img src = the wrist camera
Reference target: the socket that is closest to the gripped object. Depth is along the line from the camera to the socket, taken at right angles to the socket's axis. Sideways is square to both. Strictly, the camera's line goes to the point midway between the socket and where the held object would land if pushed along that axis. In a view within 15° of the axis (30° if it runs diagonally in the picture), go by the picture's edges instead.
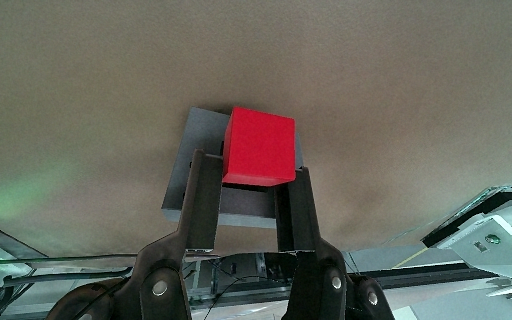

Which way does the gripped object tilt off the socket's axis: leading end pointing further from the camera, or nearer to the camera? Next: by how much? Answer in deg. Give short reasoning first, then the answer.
Leading end at (247, 159)
30 mm back along its center line: (261, 145)
If it were straight, that would be at (263, 132)
The difference has a component of 10.5 px nearer to the camera
At about 1.38 px/mm, that's 10.5 / 1.38 = 7.6 mm
Its back end leans asin(7.6 / 30) = 15° that way, so its leading end points further from the camera
Answer: Further, 15 deg

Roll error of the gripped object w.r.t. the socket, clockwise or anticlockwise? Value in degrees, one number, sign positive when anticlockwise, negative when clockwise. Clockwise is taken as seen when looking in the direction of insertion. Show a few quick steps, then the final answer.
Across its leading end, its midline runs from (222, 156) to (271, 162)
Matched to the socket, that would run from (222, 154) to (271, 163)
So it's rolled about 2° anticlockwise
Answer: 2

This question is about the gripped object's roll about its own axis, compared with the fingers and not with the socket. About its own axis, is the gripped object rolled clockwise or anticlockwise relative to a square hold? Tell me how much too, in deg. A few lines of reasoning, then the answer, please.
Across its leading end, its midline runs from (222, 156) to (271, 162)
Square in the fingers, that would run from (222, 155) to (271, 163)
So it's rolled about 2° anticlockwise
Answer: Anticlockwise, 2 deg
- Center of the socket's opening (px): (244, 165)
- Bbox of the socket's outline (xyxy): [215, 140, 267, 192]
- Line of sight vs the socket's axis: 32 deg
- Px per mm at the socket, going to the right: 1.3
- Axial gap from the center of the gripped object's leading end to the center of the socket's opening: 10.7 mm
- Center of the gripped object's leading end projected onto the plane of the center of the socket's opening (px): (243, 166)
